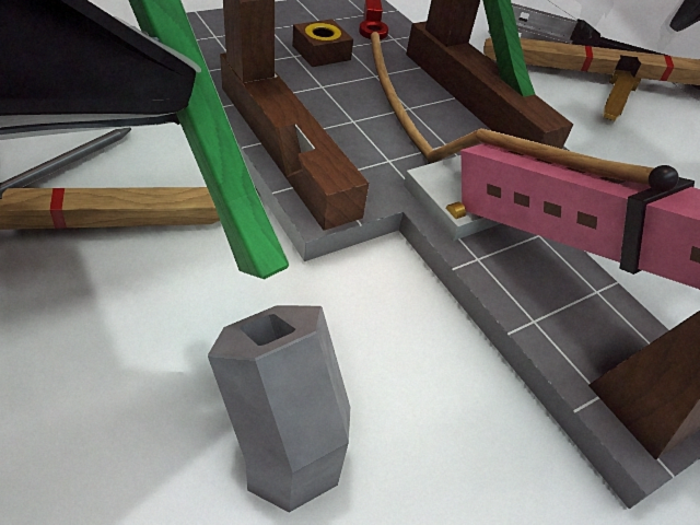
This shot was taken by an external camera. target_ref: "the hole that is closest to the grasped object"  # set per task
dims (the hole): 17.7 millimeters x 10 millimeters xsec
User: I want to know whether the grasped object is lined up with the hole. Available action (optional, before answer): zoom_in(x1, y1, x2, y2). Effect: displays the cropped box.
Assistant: zoom_in(110, 10, 490, 390)
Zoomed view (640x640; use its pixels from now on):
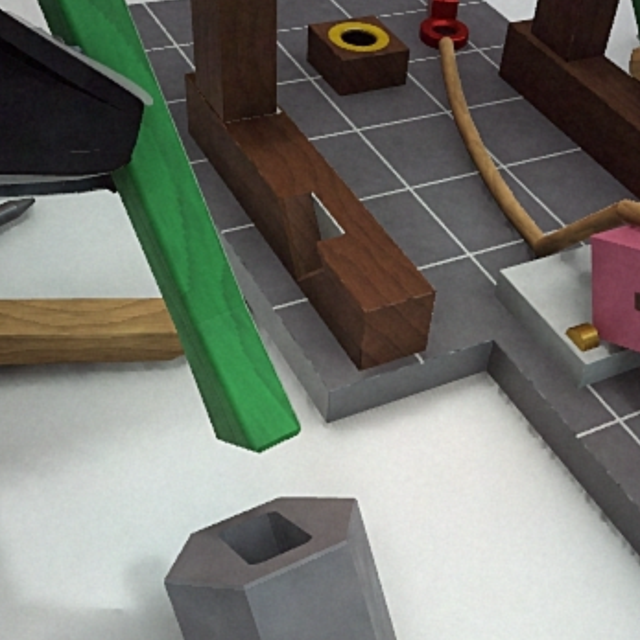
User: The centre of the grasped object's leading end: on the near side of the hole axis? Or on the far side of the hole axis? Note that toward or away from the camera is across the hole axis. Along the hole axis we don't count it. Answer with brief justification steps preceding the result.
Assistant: Leading end at (260, 438), hole at (263, 536)
Gap along the axis ≈ 15.9 mm
Pushed straight in, it lands at (291, 538)
Its miss has a component of 10.9 px to the near side
Scale that way ≈ 2.49 px/mm
Offset = 10.9 / 2.49 = 4.4 mm
So: Near side
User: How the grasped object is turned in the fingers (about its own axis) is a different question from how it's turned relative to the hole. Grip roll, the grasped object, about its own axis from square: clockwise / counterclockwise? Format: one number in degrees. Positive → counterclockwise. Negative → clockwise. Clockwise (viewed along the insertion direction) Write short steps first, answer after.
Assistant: Across its leading end, its midline runs from (235, 450) to (284, 426)
Square in the fingers, that would run from (235, 450) to (285, 426)
So it's rolled about 1° counterclockwise
So: +1
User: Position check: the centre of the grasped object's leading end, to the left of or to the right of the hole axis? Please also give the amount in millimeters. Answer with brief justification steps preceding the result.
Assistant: Leading end at (260, 438), hole at (263, 536)
Gap along the axis ≈ 15.9 mm
Pushed straight in, it lands at (291, 538)
Its miss has a component of 25.9 px right
Scale that way ≈ 6.87 px/mm
Offset = 25.9 / 6.87 = 3.8 mm
So: 3.8 mm right
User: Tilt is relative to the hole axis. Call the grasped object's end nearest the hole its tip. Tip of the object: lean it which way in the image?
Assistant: Left
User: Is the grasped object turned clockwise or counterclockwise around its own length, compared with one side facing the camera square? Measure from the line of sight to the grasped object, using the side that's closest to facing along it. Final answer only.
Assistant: Counterclockwise
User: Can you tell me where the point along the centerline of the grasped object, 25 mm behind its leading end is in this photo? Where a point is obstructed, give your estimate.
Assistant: (191, 270)
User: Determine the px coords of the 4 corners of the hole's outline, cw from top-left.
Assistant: (215, 534), (273, 509), (315, 539), (251, 567)
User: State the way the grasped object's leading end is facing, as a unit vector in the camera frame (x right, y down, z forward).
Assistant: [0.33, 0.90, 0.28]
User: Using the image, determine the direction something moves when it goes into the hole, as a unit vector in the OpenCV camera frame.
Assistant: [0.24, 0.92, 0.29]
